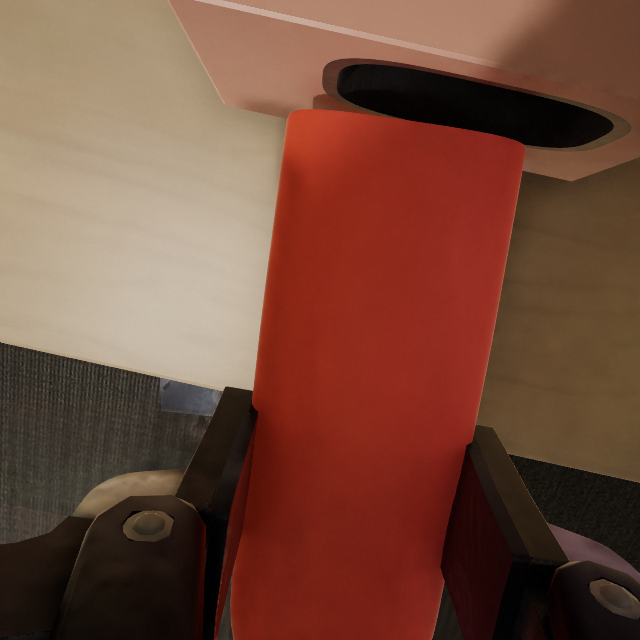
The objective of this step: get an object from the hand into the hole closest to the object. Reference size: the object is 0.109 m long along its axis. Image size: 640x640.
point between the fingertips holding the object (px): (351, 448)

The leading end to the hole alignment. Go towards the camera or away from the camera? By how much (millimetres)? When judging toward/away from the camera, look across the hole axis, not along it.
4.2 mm towards

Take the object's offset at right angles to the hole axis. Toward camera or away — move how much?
4.2 mm toward the camera.

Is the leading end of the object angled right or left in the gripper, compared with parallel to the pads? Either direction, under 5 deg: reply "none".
none
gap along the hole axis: 4.7 mm

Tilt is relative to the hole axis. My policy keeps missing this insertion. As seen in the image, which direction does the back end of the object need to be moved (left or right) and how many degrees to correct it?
Left, 3.7 degrees
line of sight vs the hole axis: 70.8 deg

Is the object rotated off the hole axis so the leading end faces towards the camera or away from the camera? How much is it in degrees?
0.7 deg towards
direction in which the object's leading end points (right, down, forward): [0.14, -0.99, -0.09]
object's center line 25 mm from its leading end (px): (381, 280)
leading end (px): (403, 137)
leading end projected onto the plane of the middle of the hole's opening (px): (409, 109)
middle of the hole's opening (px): (467, 110)
